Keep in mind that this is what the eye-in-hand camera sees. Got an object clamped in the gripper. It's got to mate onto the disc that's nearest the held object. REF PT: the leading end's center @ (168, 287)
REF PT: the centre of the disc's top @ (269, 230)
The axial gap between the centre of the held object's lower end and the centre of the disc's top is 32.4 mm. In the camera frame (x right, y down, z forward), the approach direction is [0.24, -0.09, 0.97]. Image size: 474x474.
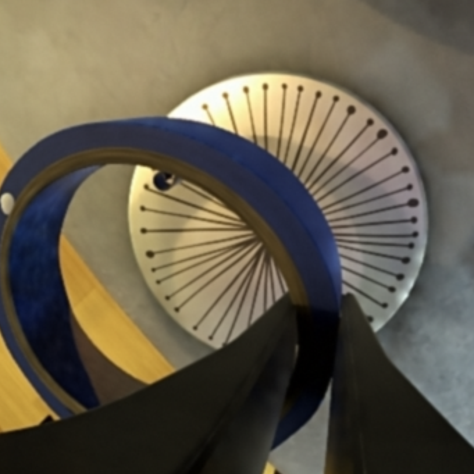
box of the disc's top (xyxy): [126, 71, 426, 364]
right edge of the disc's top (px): (428, 235)
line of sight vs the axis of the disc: 18°
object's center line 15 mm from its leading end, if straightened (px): (146, 308)
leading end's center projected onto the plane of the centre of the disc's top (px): (204, 253)
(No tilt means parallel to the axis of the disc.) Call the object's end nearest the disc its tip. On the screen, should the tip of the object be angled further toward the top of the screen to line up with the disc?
No
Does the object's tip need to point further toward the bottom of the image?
Yes
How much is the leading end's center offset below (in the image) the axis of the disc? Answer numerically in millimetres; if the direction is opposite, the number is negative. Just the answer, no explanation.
9.9
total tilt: 2°
